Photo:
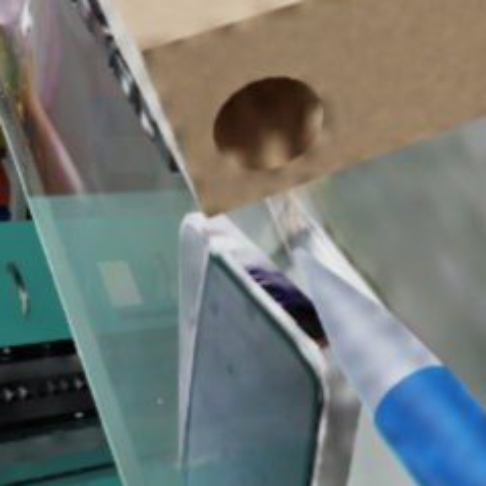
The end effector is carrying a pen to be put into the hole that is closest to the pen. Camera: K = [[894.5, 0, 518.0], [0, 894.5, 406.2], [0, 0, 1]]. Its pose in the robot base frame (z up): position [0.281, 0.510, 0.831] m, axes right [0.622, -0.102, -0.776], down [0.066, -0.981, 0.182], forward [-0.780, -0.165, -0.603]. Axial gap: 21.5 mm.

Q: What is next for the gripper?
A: Tilt the pen's rear end 7 degrees left and 5 degrees farther from the camera, pivoting on its leading end. Shift the pen 4.0 mm right and 5.0 mm farther from the camera. Then guide it straight in.

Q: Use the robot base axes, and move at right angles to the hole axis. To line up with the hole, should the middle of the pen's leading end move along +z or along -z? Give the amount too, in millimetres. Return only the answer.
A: 6.1 mm -z

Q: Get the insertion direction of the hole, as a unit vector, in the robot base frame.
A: [-0.67, 0.74, 0.00]

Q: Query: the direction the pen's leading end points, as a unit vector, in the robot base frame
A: [-0.76, 0.64, 0.05]

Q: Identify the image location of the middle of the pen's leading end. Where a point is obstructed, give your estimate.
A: (297, 251)

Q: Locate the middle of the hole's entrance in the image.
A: (269, 125)

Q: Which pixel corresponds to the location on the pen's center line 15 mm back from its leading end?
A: (374, 350)

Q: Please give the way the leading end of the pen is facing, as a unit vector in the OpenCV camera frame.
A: [-0.58, -0.67, 0.46]

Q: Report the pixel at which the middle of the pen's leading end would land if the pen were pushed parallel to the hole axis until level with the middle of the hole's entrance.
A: (219, 110)

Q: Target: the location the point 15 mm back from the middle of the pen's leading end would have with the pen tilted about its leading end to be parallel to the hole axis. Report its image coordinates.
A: (362, 367)

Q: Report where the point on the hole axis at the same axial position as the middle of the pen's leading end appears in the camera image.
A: (348, 260)
